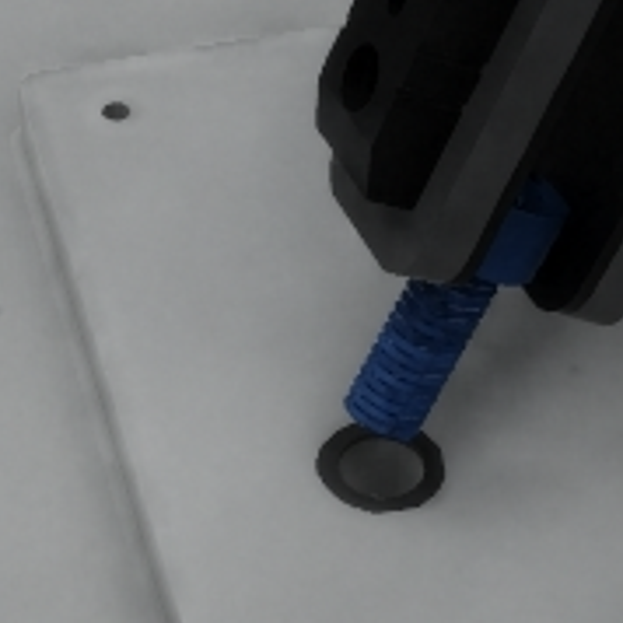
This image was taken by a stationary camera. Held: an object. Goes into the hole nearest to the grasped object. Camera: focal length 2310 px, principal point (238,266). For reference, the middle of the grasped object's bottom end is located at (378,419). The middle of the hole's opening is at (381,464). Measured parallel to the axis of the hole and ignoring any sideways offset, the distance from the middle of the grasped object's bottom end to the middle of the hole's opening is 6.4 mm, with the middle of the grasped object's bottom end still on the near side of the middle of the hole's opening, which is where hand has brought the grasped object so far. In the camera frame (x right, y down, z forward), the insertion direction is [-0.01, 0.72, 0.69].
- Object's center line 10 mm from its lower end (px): (422,338)
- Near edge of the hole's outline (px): (378,498)
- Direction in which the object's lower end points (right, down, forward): [-0.40, 0.82, 0.40]
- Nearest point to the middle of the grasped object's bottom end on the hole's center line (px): (384,422)
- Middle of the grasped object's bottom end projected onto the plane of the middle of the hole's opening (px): (375,462)
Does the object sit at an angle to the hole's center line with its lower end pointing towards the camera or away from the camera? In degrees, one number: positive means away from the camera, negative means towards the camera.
-20
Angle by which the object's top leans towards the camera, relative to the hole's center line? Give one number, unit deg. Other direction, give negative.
-20
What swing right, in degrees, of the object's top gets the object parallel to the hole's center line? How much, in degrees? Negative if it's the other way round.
-22
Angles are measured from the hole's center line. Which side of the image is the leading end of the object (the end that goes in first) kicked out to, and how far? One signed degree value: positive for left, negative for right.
22°
